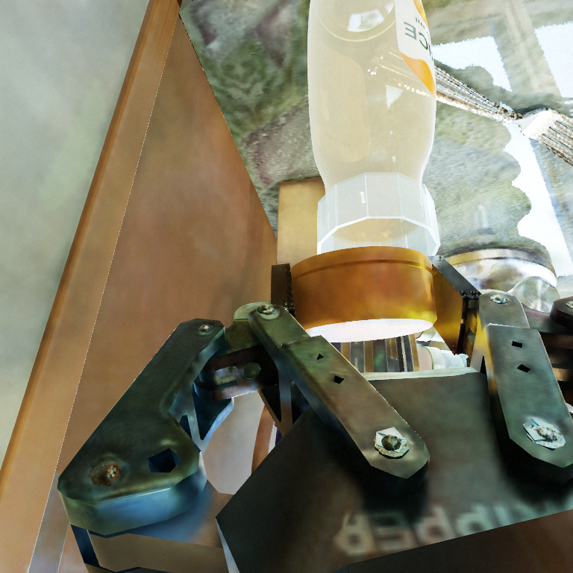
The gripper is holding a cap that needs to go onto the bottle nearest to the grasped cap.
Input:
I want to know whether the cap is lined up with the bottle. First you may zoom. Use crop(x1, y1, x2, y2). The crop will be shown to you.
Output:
crop(250, 120, 520, 390)
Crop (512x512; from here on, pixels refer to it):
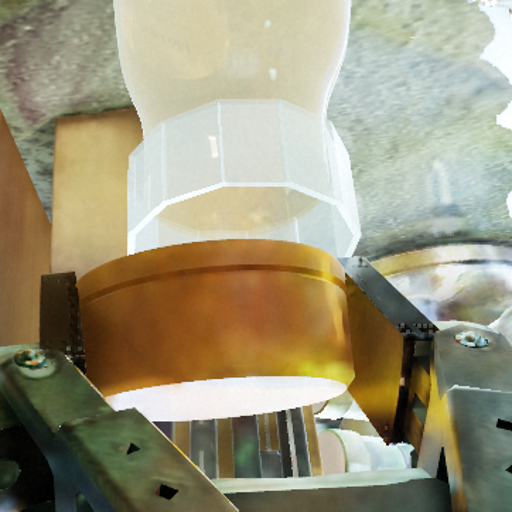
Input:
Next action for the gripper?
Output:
Swing the cap's tail end 13° toward the camera, pivoting on its leading end. Move the cap 7.8 mm right and 3.8 mm away from the camera. Then guide it straight on.
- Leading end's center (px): (202, 285)
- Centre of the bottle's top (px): (239, 252)
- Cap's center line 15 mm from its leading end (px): (209, 358)
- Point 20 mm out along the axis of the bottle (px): (246, 337)
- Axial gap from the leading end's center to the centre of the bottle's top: 9.7 mm
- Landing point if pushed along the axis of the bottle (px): (200, 245)
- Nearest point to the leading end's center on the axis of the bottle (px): (242, 292)
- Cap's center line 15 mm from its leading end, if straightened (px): (206, 352)
